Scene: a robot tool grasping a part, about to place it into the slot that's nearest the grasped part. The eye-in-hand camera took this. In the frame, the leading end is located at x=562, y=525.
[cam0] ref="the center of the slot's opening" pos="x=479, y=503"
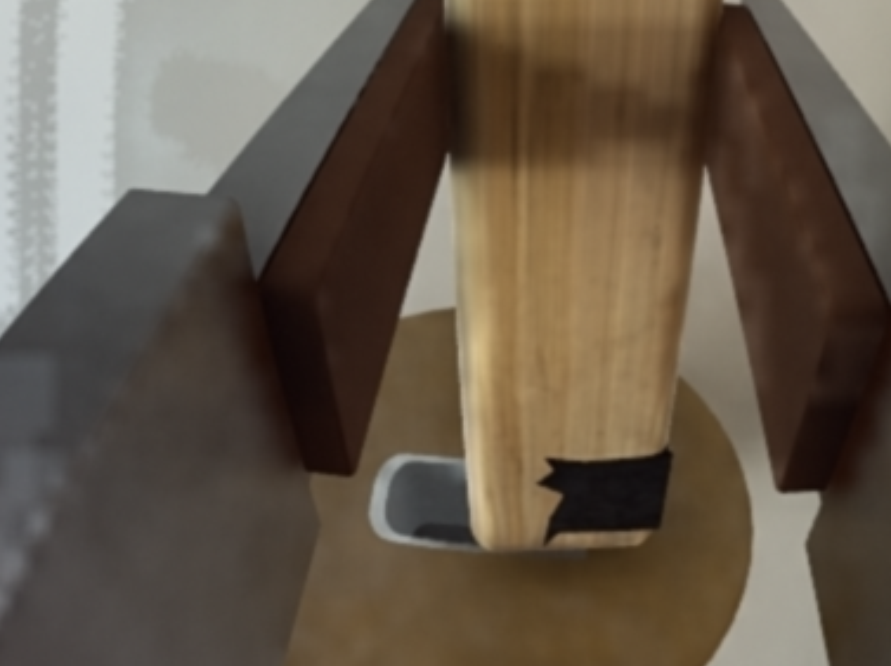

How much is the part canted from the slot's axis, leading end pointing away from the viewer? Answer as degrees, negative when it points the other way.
-11
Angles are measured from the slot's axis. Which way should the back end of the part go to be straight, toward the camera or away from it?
Toward the camera, by 11°.
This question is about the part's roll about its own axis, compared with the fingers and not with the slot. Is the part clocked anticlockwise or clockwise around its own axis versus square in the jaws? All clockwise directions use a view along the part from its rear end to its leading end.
anticlockwise
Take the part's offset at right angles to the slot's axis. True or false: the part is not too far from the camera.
True
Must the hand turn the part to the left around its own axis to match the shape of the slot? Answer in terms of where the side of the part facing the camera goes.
yes
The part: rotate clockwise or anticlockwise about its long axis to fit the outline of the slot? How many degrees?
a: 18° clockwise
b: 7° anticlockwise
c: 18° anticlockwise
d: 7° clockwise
d
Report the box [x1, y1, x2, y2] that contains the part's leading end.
[473, 495, 650, 555]
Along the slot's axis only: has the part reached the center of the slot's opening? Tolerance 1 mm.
no
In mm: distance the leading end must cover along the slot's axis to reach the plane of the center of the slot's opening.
7.4 mm
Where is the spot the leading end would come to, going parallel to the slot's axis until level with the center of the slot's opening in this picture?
x=561, y=545
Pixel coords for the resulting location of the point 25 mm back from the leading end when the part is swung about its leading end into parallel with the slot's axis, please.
x=566, y=436
